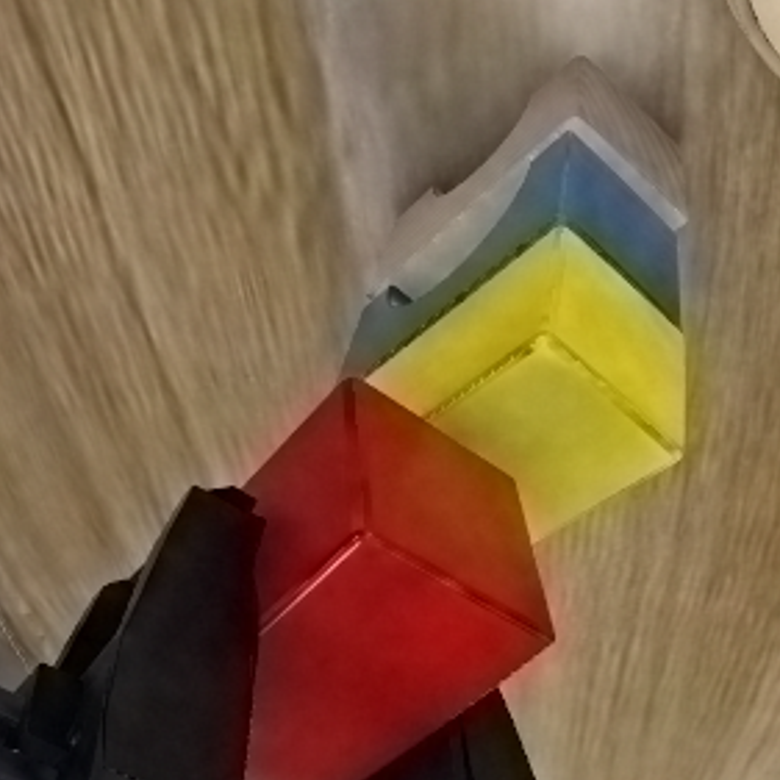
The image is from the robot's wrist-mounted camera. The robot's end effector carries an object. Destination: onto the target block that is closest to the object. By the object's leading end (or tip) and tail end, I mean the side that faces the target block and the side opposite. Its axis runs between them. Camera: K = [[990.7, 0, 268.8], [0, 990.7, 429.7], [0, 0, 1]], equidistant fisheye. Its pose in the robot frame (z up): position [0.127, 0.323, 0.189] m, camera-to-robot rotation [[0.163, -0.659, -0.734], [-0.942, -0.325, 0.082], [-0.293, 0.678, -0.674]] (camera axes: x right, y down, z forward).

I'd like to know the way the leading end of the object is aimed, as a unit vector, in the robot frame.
[-0.20, 0.24, -0.95]
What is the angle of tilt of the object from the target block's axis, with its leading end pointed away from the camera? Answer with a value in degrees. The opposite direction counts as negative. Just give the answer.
+11
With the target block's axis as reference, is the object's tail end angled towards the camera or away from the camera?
Towards
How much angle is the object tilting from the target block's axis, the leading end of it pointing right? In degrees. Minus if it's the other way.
-15
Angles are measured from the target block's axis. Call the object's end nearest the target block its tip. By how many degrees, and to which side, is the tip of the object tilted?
15° to the left
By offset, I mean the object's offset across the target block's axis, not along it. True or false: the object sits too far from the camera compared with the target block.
True
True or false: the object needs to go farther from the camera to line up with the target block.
False
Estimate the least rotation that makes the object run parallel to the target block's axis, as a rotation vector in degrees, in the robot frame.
[-14, -11, 0]
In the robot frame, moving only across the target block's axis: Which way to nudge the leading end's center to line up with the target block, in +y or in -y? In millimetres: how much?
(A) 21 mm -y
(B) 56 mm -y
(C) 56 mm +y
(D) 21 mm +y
A
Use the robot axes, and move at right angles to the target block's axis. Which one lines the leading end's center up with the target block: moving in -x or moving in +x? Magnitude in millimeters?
10 mm +x
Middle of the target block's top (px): [469, 494]
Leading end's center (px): [300, 558]
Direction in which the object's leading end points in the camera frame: [0.02, -0.59, 0.81]
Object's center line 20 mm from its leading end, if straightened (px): [260, 669]
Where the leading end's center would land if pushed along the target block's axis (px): [325, 489]
